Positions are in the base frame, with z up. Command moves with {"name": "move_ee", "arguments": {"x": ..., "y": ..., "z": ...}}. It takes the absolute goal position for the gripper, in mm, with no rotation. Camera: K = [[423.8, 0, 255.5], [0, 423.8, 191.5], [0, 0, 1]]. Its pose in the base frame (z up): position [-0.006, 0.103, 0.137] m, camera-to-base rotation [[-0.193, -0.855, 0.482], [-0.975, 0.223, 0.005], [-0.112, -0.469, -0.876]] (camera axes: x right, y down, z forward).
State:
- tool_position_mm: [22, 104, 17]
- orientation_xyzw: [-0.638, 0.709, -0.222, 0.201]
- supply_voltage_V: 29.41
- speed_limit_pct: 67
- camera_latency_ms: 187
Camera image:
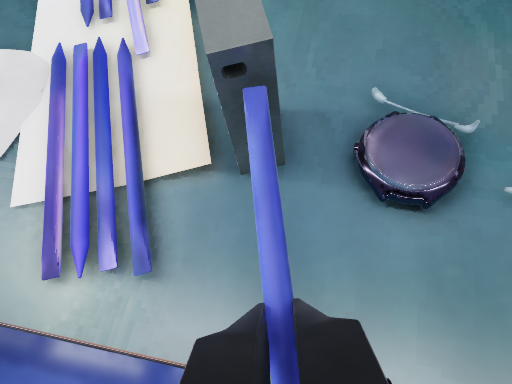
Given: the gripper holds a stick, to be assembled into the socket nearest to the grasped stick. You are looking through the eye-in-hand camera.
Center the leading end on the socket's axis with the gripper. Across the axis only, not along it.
{"name": "move_ee", "arguments": {"x": 22, "y": 110, "z": 20}}

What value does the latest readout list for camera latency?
187 ms
